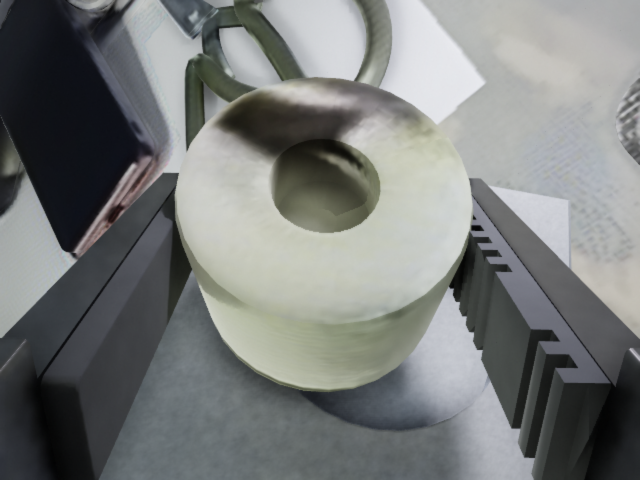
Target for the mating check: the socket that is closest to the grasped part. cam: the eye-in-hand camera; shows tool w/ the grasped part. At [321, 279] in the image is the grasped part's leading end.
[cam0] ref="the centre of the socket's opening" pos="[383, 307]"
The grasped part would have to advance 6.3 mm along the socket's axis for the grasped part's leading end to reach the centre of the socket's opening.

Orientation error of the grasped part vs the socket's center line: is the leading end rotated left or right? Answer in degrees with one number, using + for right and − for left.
-1

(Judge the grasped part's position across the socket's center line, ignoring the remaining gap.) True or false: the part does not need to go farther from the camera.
True

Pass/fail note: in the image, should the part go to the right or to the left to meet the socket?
To the right

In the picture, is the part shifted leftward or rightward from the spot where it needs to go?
It's shifted leftward.

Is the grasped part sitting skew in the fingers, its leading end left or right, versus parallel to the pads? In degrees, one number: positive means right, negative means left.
0

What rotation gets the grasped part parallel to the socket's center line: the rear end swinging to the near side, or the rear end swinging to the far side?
Far side
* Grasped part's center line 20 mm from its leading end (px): [323, 221]
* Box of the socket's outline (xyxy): [263, 212, 505, 429]
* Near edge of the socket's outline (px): [373, 429]
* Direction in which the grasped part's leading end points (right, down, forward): [-0.02, 0.50, 0.86]
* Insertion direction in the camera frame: [-0.01, 0.57, 0.82]
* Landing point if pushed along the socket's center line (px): [321, 296]
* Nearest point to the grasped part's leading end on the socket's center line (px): [387, 291]
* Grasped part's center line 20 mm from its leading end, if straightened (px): [323, 212]
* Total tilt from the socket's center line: 5°
